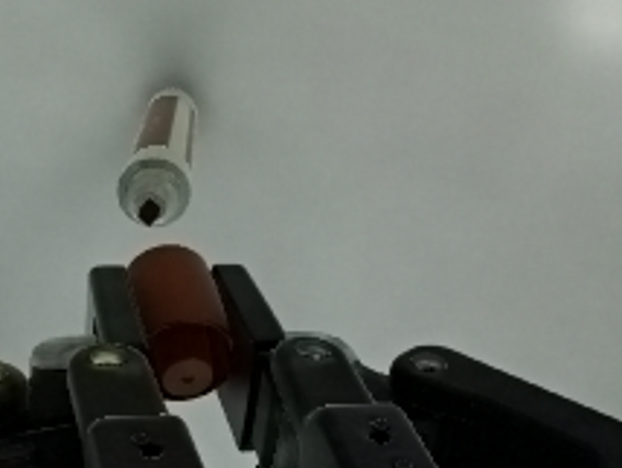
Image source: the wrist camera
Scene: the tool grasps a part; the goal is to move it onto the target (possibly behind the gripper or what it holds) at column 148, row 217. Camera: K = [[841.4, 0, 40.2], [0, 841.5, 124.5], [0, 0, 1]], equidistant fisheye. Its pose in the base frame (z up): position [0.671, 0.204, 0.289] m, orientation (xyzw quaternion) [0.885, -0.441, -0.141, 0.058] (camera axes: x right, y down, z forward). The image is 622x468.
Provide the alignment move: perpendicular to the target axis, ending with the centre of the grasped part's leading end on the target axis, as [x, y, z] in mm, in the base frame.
[2.8, 8.7, 0.0]
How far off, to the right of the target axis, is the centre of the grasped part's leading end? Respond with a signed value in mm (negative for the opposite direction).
6.3
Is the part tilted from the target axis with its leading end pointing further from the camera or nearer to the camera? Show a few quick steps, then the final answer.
Leading end at (166, 281)
30 mm back along its center line: (187, 377)
If it were straight, that would be at (155, 350)
The difference has a component of 23.6 px further from the camera
At about 5.01 px/mm, that's 23.6 / 5.01 = 4.7 mm
Its back end leans asin(4.7 / 30) = 9° that way, so its leading end points nearer to the camera
=> Nearer
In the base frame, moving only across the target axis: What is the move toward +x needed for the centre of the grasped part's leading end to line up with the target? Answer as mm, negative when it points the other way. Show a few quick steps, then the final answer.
Move to the right ≈ -6.3 mm, along [0.47, -0.88, 0.00]
Move further from the camera ≈ -6.6 mm, along [-0.88, -0.47, 0.00]
x: -6.3 × 0.47 + -6.6 × -0.88 = 2.8 mm
=> 2.8
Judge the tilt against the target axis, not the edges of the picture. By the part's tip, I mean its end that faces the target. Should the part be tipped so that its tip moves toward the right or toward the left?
Its tip should move toward the right.
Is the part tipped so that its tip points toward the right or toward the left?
Its tip points toward the left.
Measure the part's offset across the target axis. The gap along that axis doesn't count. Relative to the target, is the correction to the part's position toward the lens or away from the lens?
Toward the lens
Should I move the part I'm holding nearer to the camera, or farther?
I should move it nearer.
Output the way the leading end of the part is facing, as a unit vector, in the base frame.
[0.03, 0.27, -0.96]
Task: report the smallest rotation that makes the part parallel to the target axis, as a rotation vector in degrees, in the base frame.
[-16, 2, 0]
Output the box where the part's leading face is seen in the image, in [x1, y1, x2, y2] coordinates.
[121, 243, 210, 316]
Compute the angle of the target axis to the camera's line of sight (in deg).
20
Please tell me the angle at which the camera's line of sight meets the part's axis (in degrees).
36
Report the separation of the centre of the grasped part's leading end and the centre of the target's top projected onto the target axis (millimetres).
17.7
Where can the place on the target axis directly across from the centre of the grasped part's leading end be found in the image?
(141, 246)
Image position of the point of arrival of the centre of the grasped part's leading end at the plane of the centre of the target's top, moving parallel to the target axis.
(170, 249)
